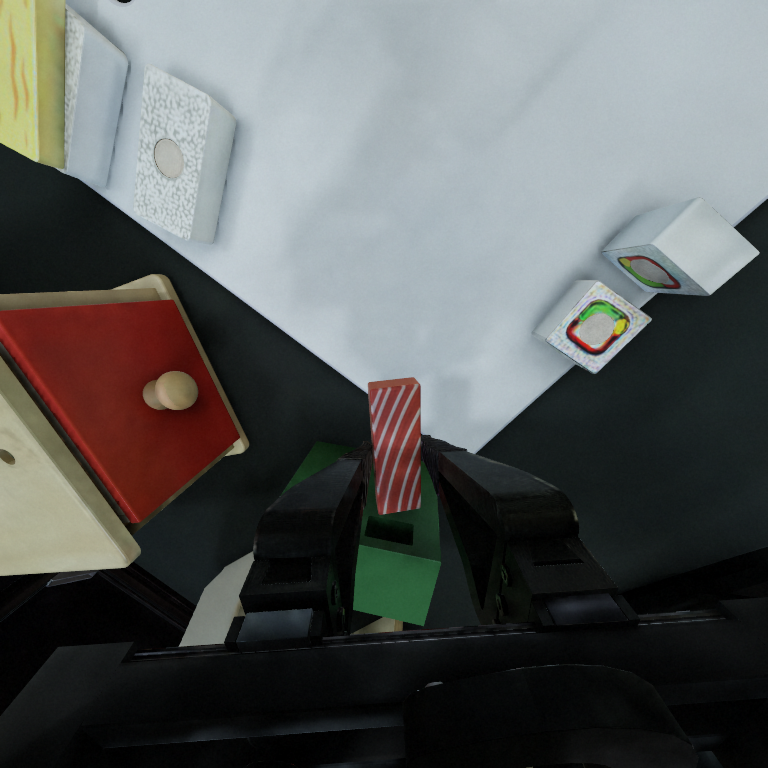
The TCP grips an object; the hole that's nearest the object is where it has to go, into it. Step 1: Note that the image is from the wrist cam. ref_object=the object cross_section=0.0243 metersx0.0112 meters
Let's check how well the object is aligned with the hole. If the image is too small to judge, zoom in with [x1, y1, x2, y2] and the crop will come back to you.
[290, 350, 570, 630]
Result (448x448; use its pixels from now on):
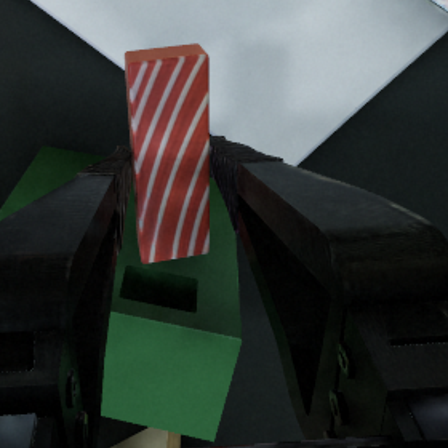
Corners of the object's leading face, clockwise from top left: (137, 242), (201, 232), (210, 254), (141, 265)
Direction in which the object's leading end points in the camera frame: [0.05, 0.94, 0.34]
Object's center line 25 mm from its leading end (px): (170, 190)

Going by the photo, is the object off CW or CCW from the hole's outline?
It's off 17° CCW.

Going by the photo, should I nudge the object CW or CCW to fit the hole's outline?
Nudge it 17° CW.
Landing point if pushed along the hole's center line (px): (167, 279)

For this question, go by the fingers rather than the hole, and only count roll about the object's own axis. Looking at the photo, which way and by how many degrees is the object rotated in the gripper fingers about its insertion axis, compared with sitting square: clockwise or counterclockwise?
counterclockwise, 8°

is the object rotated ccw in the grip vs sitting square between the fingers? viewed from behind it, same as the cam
yes

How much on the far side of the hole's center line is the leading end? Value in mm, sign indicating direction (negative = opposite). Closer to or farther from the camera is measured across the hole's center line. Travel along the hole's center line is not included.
4.2

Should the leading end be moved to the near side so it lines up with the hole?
Yes

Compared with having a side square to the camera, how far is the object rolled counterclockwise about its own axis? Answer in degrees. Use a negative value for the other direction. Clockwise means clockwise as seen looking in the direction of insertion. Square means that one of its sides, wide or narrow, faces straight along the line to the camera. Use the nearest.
10
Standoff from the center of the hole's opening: 15.5 mm
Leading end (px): (172, 248)

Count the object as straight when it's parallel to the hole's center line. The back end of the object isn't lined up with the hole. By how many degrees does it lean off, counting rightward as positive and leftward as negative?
-10°
